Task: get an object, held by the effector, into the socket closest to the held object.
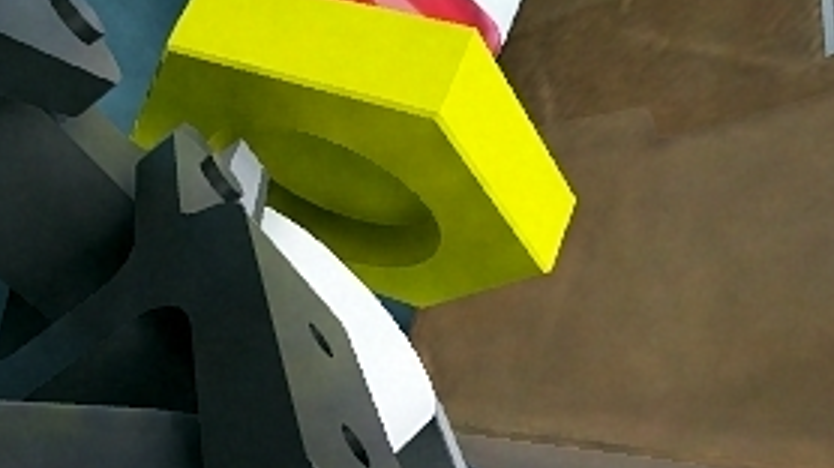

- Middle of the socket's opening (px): (318, 203)
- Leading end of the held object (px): (326, 314)
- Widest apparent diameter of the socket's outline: 254 px
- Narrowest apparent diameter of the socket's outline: 107 px
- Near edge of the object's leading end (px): (352, 271)
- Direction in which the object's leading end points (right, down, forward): [0.73, -0.65, 0.20]
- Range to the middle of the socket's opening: 12.8 cm
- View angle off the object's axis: 74°
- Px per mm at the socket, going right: 6.0
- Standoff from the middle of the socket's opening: 2.1 cm
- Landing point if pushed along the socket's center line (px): (378, 195)
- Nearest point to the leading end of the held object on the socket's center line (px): (269, 311)
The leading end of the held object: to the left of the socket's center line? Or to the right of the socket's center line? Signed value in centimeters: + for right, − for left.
0.8
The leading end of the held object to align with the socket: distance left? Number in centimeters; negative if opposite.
0.8
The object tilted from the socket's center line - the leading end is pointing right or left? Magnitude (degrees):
Right, 23°
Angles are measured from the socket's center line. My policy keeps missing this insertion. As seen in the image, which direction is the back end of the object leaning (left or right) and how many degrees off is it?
Left, 23 degrees
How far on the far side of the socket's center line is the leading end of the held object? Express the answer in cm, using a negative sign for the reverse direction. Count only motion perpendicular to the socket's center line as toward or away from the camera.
-1.1
